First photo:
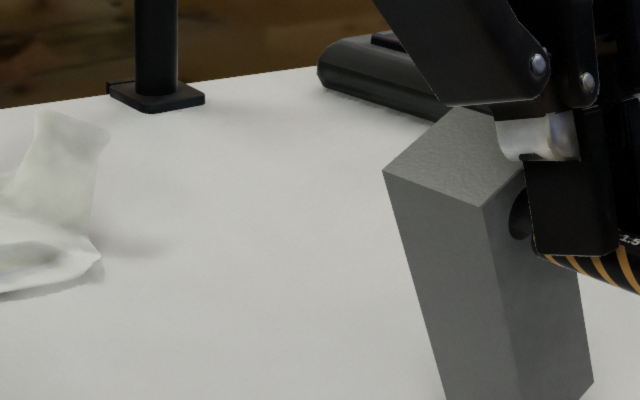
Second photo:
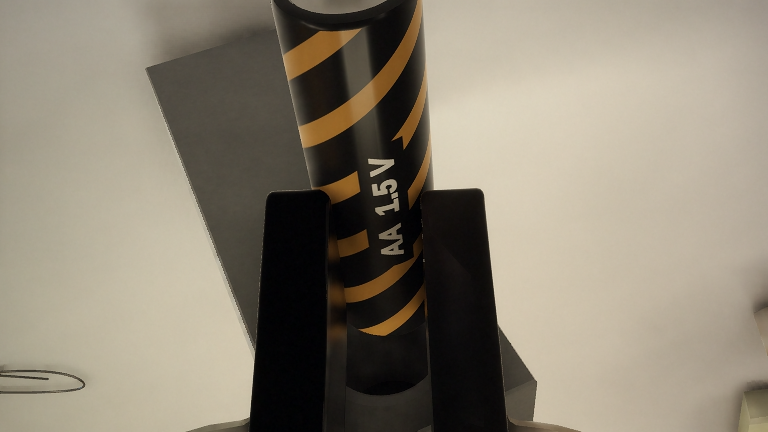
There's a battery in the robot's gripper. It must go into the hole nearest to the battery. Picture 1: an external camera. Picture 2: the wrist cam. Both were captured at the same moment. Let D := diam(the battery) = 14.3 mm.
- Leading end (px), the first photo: [545, 231]
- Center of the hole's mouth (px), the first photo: [526, 212]
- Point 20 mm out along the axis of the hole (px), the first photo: [588, 235]
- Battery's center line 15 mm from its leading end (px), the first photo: [593, 248]
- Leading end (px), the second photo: [388, 296]
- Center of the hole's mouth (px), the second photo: [382, 345]
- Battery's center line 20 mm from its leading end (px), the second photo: [374, 194]
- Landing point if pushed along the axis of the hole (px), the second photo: [392, 329]
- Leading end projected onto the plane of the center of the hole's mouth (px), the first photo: [522, 223]

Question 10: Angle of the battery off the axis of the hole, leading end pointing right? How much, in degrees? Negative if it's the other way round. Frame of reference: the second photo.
+1

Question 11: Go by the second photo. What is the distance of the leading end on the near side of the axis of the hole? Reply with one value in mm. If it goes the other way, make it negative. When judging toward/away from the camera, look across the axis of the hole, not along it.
-2.7

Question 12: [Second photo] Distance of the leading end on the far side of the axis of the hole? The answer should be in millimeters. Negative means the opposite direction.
+2.7

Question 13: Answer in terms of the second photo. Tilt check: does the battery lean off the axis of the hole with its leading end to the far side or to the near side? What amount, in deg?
1 deg to the far side

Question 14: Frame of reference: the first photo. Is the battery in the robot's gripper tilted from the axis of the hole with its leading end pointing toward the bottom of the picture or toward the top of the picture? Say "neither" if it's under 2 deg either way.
neither
